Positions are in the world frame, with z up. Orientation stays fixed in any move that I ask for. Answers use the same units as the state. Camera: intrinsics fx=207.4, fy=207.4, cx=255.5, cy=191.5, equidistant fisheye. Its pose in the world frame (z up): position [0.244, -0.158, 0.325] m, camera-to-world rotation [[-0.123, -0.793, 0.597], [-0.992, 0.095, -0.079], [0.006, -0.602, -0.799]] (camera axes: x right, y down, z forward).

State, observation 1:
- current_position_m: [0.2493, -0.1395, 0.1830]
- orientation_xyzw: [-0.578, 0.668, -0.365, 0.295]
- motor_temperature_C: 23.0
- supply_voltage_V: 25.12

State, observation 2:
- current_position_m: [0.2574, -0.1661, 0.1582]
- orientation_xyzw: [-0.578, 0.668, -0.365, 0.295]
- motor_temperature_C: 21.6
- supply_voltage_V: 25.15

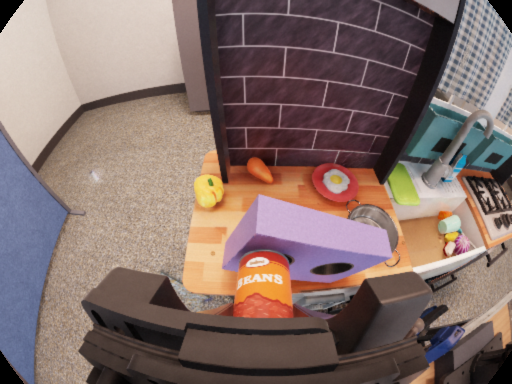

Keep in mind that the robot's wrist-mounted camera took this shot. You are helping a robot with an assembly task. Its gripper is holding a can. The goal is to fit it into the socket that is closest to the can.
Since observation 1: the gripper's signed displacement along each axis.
[0.0081, -0.0266, -0.0248]
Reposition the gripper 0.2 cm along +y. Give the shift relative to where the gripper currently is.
[0.0000, 0.0020, 0.0000]
